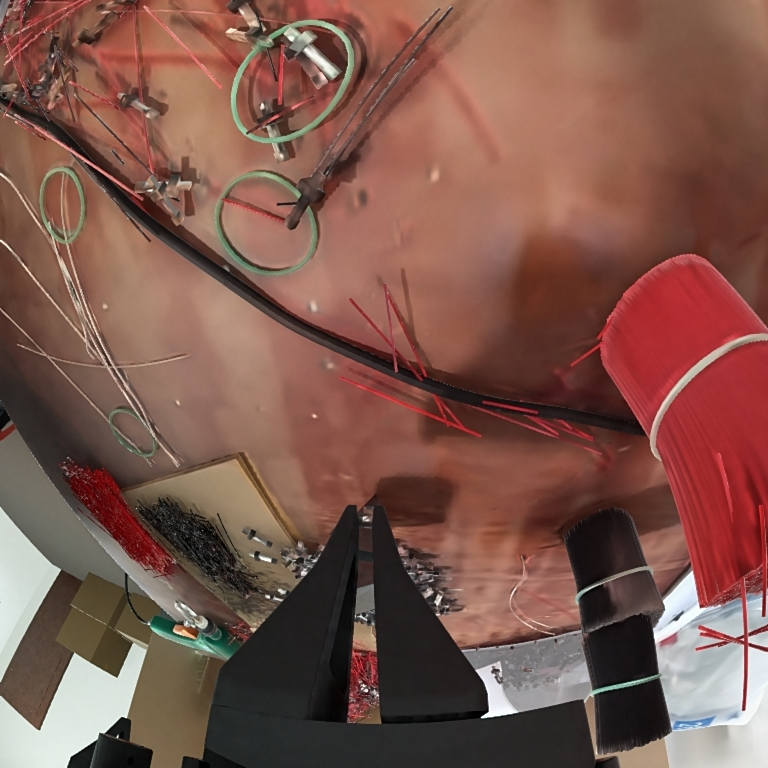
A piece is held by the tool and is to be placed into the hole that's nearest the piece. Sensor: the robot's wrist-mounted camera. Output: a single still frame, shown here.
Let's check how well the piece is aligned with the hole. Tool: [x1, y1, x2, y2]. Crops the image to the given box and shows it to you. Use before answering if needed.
[310, 450, 430, 570]
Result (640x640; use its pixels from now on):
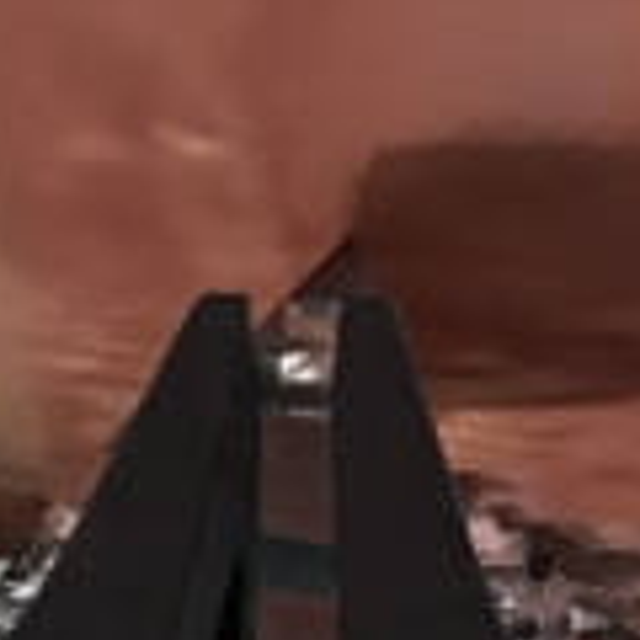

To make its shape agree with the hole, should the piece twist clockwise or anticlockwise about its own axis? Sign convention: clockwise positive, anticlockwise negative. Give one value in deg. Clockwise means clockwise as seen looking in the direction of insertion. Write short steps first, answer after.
Across its leading end, its midline runs from (276, 406) to (320, 407)
Matched to the hole, that would run from (277, 402) to (319, 411)
So it's rolled about 10° anticlockwise
=> 10

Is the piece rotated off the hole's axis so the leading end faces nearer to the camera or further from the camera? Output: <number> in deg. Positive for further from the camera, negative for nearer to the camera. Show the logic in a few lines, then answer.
If it were straight, the piece would be seen about 34° from end-on
It's seen about 16° from end-on
Its back end leans 34 - 16 = 18° nearer to the camera, so its leading end points further from the camera
=> 18

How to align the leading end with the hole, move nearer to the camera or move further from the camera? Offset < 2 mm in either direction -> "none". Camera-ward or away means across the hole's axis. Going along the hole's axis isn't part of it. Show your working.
Leading end at (298, 407), hole at (281, 563)
Gap along the axis ≈ 23.0 mm
Pushed straight in, it lands at (279, 565)
Its miss has a component of 1.9 px nearer to the camera
Scale that way ≈ 10.8 px/mm
Offset = 1.9 / 10.8 = 0.2 mm
=> none

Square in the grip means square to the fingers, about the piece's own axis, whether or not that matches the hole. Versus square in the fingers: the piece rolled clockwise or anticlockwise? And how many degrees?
0°

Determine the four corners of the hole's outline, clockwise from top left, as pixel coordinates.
(235, 527), (339, 546), (329, 599), (223, 580)

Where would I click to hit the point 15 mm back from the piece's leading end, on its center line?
(309, 343)

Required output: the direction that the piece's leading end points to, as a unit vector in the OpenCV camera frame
[-0.09, 0.60, 0.80]

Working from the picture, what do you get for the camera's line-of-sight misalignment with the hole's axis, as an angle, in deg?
30
